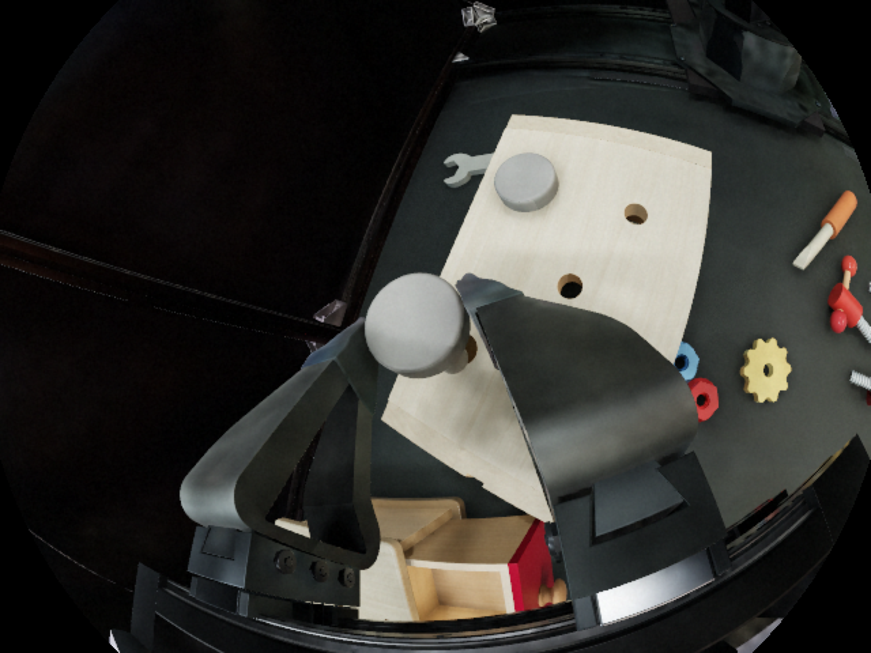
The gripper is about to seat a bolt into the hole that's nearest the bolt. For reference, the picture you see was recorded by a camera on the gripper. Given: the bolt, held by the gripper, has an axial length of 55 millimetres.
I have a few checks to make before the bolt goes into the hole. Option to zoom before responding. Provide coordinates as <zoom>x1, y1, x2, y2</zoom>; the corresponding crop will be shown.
<zoom>340, 290, 500, 450</zoom>
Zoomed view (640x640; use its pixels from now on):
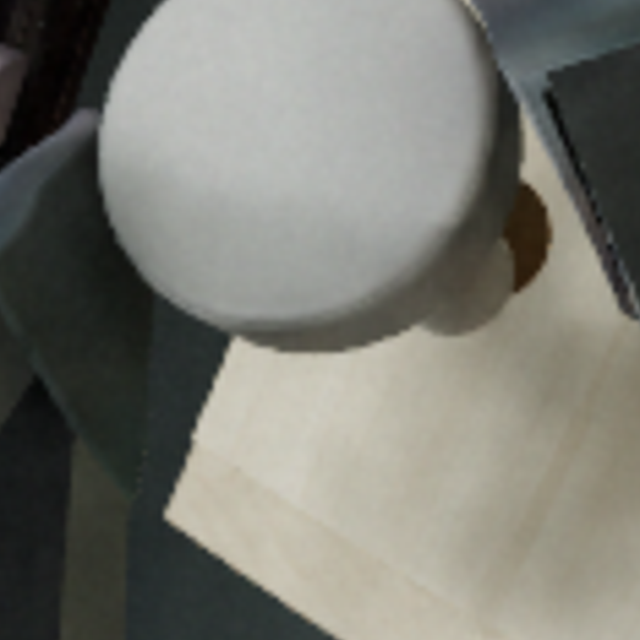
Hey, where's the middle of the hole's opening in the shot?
(491,236)
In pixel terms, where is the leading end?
(454,276)
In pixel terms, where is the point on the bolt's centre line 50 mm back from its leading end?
(304,136)
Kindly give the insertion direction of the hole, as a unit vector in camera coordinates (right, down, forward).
[0.49, 0.18, 0.85]
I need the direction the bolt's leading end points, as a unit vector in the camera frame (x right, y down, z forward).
[0.29, 0.32, 0.90]
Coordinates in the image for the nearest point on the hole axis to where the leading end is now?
(454,226)
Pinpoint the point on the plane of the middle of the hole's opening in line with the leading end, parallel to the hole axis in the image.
(492,283)
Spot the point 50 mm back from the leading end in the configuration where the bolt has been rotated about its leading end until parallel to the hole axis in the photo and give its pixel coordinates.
(189,223)
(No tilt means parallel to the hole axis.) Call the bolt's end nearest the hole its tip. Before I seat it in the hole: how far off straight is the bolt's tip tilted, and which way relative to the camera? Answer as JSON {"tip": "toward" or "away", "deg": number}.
{"tip": "away", "deg": 10}
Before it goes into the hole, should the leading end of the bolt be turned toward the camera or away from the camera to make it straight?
toward
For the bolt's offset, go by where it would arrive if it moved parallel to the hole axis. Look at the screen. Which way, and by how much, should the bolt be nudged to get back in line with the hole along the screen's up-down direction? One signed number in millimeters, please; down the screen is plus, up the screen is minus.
-5.8 mm
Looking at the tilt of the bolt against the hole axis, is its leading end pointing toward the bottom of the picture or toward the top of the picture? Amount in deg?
down, 11 deg
